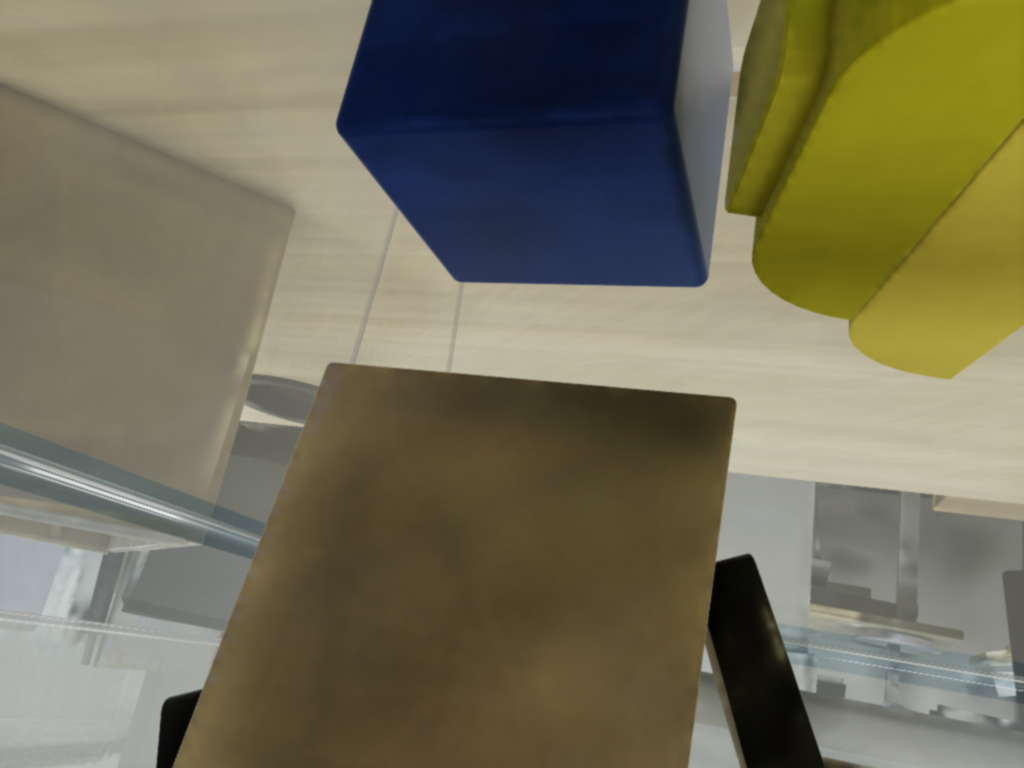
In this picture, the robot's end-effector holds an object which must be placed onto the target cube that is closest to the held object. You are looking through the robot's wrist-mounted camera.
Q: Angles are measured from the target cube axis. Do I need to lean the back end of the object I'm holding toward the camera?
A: No.

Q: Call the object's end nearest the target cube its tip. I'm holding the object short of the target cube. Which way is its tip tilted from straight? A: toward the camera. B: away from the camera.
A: B

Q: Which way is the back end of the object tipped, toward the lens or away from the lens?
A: Toward the lens

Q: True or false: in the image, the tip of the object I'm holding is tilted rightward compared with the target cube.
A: True

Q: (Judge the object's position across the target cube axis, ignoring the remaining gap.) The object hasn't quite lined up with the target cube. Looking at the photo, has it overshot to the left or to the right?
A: It has overshot to the right.

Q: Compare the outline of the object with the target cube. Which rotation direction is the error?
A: Clockwise

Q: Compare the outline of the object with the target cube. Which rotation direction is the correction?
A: Counterclockwise
